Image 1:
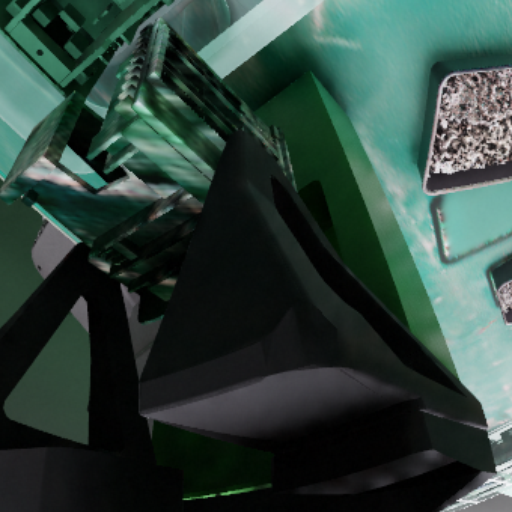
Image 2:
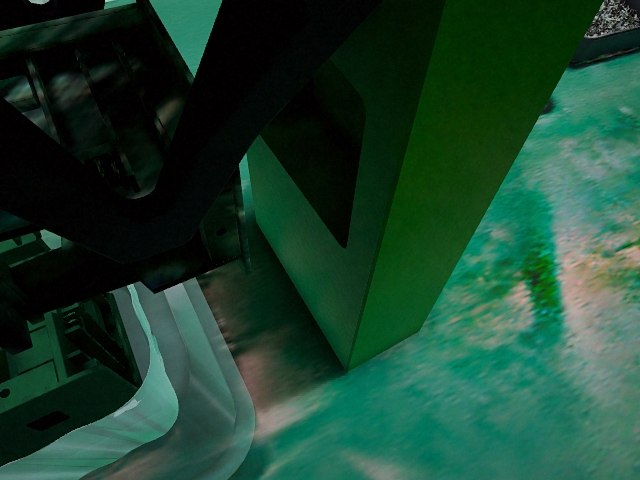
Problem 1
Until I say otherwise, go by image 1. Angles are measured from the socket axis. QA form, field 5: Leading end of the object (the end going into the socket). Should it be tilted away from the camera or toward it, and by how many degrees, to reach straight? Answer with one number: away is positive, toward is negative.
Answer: -2.0°

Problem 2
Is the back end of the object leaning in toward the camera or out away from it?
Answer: toward

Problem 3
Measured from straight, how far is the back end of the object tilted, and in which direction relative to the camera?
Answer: 2.0°, toward the camera

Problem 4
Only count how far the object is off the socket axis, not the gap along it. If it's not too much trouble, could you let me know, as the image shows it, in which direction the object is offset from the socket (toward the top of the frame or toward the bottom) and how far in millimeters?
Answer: Toward the top of the frame, 5 mm

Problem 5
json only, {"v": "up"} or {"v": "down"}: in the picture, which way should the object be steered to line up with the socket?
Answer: {"v": "down"}

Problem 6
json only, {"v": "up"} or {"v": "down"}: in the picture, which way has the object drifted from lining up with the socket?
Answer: {"v": "up"}
